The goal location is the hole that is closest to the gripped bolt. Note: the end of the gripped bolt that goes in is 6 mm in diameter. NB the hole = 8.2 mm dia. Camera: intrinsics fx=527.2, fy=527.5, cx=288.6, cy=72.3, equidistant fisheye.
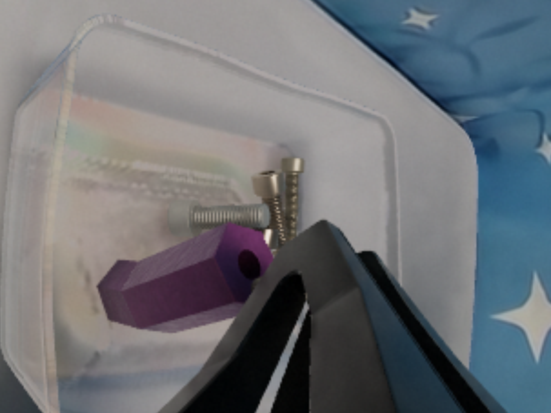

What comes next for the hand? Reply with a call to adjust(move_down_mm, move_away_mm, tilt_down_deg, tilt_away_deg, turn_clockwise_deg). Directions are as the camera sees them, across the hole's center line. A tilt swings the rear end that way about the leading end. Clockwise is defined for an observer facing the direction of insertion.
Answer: adjust(-6.8, 3.0, -2, 10, 0)
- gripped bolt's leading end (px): (258,290)
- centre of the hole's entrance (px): (249,264)
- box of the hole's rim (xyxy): [237, 249, 260, 280]
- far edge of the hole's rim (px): (259,261)
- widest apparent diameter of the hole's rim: 32 px
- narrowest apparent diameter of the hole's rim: 21 px
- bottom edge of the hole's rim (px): (255,280)
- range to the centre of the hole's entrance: 13.6 cm
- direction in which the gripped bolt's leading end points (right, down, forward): [-0.65, 0.46, 0.61]
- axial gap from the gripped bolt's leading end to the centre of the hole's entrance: 3 mm
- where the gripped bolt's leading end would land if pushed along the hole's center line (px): (251,292)
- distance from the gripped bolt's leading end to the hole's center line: 7 mm
